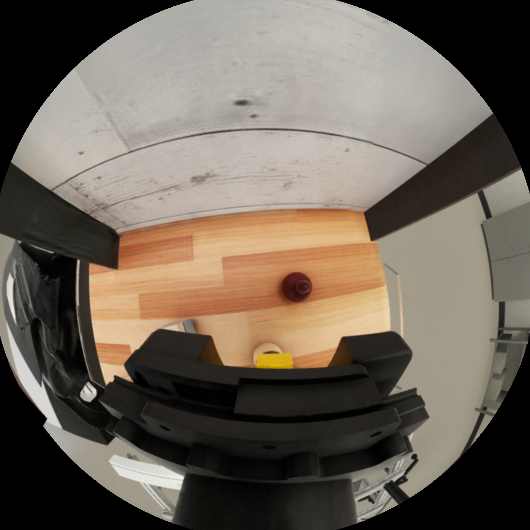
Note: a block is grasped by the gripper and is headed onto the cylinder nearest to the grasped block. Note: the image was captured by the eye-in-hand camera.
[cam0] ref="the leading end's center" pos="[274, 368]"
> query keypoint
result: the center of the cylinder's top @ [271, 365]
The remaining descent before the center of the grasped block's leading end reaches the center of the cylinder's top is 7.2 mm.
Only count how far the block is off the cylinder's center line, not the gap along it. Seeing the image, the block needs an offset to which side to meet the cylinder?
The left
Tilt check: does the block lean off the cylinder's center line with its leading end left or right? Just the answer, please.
right
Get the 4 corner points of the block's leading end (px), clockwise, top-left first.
[258, 353], [290, 352], [290, 381], [259, 382]
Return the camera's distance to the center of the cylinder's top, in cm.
18.5 cm
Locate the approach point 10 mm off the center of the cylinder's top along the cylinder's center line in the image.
[272, 369]
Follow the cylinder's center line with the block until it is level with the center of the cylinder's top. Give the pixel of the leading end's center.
[273, 365]
